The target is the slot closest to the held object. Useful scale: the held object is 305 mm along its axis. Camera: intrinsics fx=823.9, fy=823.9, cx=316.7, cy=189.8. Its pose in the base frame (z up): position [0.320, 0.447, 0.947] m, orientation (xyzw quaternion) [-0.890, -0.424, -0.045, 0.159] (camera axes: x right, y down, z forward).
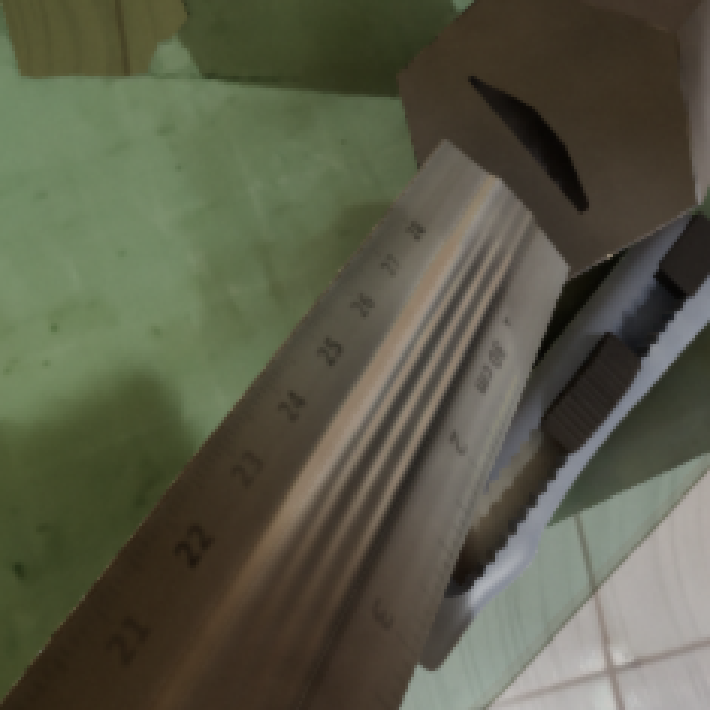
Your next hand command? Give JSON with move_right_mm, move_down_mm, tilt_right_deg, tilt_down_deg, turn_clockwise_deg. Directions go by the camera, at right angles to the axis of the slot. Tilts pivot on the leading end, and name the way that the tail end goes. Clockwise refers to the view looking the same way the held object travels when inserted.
{"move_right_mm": -4.6, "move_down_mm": -1.5, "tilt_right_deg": -5, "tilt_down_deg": -4, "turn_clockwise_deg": 0}

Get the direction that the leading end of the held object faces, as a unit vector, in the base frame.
[-0.12, 0.85, -0.52]

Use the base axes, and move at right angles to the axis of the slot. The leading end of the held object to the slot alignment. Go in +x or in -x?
-x

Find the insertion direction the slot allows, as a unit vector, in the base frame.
[0.00, 0.85, -0.52]
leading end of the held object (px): (510,201)
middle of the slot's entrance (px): (536,136)
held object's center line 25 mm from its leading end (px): (467,279)
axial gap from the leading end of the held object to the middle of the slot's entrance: 28 mm
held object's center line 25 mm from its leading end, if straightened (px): (453,265)
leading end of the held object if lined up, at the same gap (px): (486,187)
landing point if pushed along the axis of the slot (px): (557,148)
